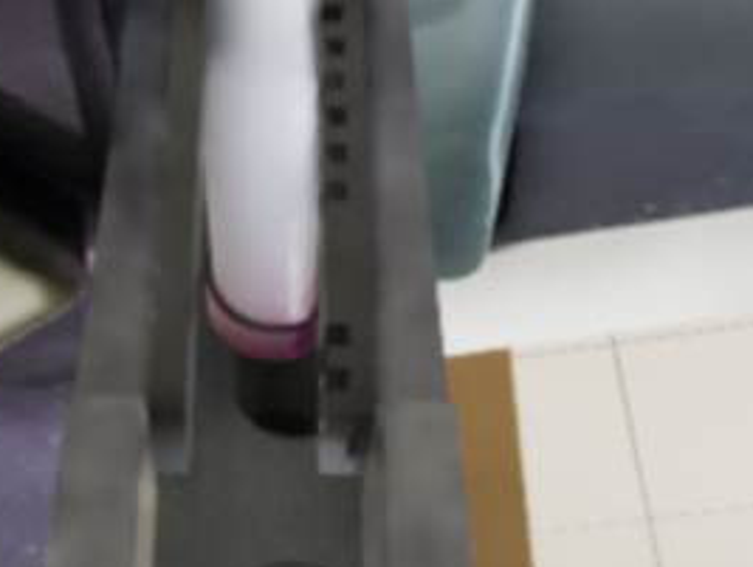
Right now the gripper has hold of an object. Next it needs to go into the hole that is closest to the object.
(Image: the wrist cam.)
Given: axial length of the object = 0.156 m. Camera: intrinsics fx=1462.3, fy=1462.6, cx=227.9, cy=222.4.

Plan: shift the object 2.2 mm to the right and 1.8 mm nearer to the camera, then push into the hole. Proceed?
Not yet. Swing the object's tail end 4° to the left, pivoting on its leading end. Then make that move, and slide it straight in.
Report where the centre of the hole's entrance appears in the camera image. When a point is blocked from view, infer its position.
(285, 382)
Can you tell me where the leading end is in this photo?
(264, 313)
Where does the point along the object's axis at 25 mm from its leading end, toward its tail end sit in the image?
(268, 185)
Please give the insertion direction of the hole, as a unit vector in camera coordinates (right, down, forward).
[0.06, 0.62, 0.78]
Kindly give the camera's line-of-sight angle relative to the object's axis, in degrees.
36
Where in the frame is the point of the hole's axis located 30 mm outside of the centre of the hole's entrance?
(278, 248)
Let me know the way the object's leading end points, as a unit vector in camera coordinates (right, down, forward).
[0.00, 0.63, 0.77]
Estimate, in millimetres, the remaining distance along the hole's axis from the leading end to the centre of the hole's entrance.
14.2 mm
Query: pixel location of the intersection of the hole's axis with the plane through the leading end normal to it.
(282, 323)
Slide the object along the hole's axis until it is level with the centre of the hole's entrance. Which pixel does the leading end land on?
(268, 372)
